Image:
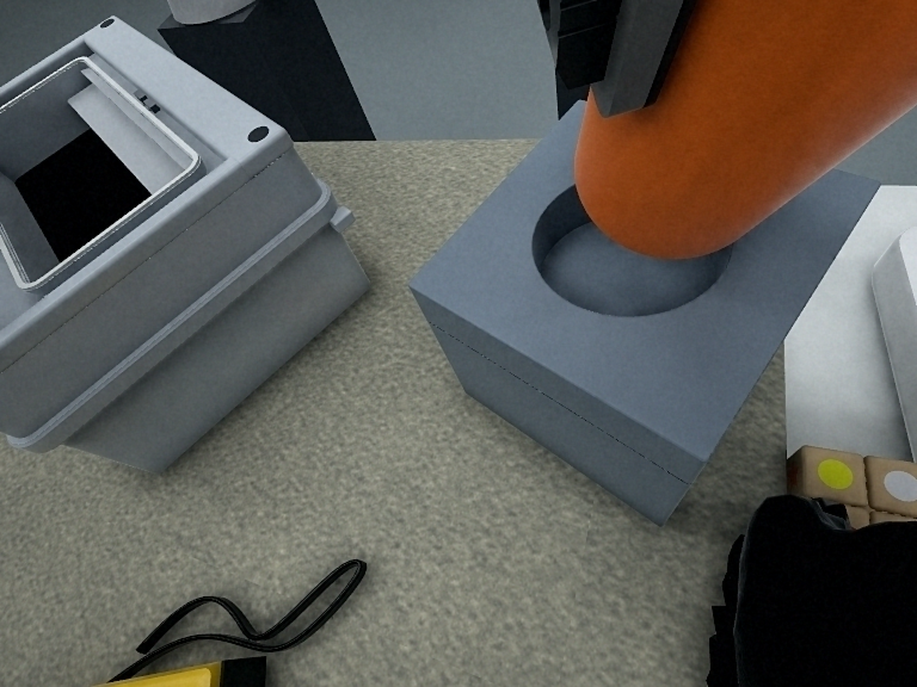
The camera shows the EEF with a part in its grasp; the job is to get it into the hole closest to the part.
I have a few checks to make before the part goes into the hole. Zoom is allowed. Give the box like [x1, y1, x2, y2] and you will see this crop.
[210, 0, 740, 530]
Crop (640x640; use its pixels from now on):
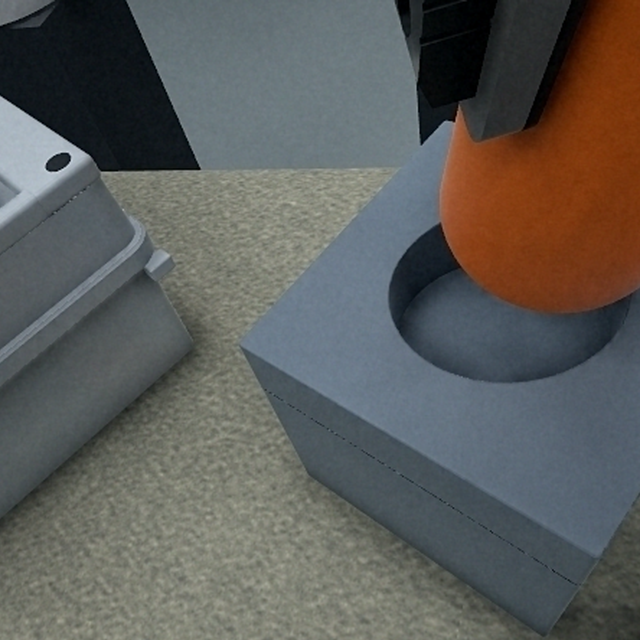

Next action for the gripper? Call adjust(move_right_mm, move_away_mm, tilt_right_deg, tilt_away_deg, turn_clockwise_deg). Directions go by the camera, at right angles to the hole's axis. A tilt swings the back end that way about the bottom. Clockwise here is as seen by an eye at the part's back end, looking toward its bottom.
adjust(-8.8, -8.7, -11, 21, 0)
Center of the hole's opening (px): [503, 285]
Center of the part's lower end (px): [557, 201]
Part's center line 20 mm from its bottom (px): [592, 147]
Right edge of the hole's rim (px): [631, 292]
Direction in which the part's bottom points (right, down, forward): [0.12, 0.12, 0.99]
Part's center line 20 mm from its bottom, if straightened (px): [572, 113]
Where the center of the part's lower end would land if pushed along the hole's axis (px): [547, 258]
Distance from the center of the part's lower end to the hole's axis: 0.0124 m
